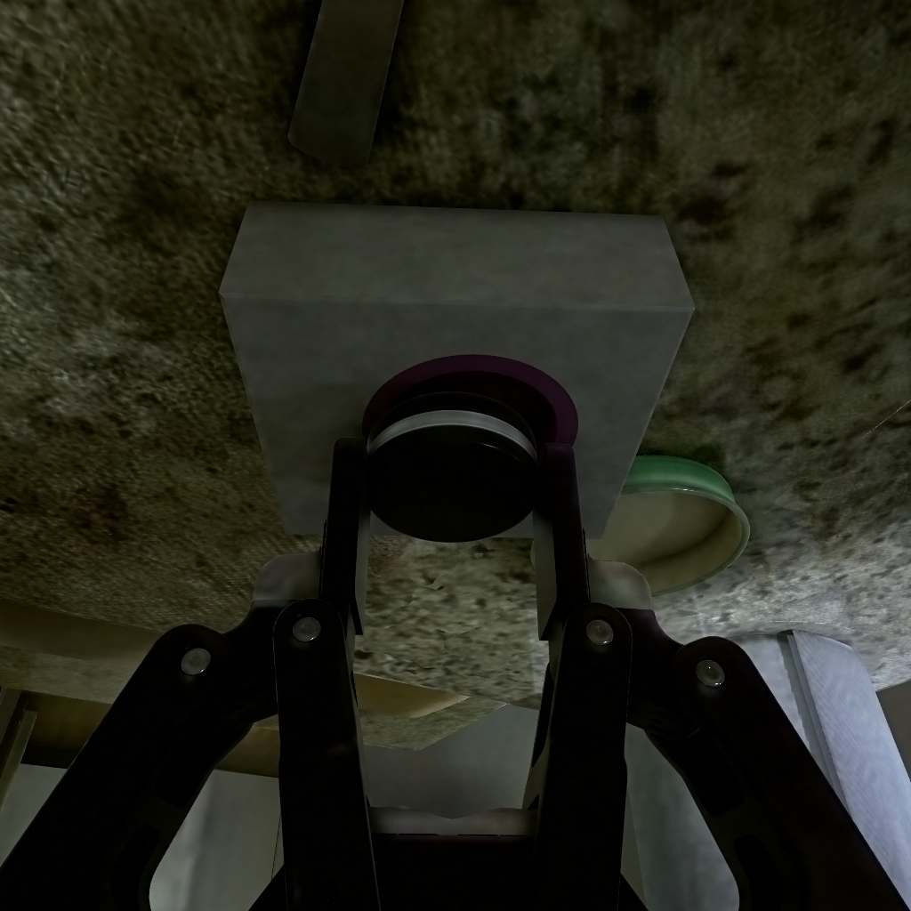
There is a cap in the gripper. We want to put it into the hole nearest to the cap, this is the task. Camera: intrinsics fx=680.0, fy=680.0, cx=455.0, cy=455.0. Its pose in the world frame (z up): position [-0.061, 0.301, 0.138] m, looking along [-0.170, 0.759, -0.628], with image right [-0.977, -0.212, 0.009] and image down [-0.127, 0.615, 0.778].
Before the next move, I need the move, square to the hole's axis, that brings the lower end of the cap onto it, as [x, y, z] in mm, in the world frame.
[-3.7, -3.6, 0.0]
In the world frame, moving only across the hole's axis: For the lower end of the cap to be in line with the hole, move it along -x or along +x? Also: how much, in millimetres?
-x, 3.7 mm
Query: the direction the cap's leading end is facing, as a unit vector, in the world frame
[-0.01, 0.01, -1.00]
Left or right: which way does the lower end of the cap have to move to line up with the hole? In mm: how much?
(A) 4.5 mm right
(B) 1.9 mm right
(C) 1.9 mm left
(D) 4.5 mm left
A
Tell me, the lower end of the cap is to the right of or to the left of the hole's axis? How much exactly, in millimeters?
left, 4.5 mm
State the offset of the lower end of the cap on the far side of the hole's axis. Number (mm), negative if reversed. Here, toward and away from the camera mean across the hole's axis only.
2.6
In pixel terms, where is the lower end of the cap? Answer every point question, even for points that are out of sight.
[451, 449]
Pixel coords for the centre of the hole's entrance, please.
[470, 434]
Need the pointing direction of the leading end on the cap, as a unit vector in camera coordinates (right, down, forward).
[0.00, -0.77, 0.64]
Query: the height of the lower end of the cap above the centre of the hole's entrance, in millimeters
2.4 mm
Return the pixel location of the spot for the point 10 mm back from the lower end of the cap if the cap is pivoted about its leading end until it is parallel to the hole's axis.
[451, 483]
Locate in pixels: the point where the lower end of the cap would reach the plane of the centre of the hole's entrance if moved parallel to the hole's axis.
[451, 441]
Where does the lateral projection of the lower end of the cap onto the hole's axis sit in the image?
[470, 441]
